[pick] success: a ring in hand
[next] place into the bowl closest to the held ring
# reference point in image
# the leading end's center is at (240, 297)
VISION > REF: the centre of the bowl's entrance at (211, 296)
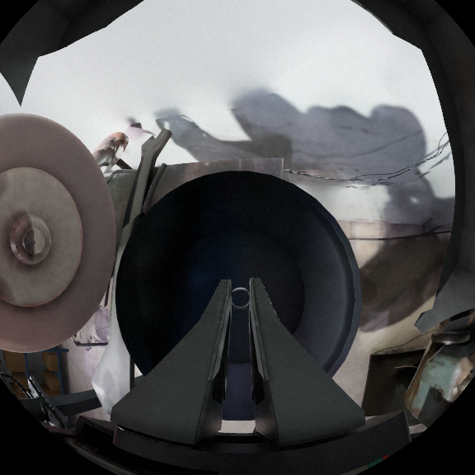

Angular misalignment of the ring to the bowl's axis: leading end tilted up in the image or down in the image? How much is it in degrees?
Hard to tell from this view: probably between 40° up and 7° up. I'd look again from closer, or from another side.
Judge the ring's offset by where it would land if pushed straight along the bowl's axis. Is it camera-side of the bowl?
Yes.
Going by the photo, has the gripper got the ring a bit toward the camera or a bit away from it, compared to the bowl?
A bit toward the camera, 24.8 mm.
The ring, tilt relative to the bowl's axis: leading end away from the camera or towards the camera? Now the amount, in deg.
Unclear from this view: probably between 11° away and 43° away. I'd look again from closer, or from another side.
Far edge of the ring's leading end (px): (229, 298)
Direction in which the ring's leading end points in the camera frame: [0.02, 0.22, 0.98]
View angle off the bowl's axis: 24°
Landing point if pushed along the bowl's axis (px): (247, 297)
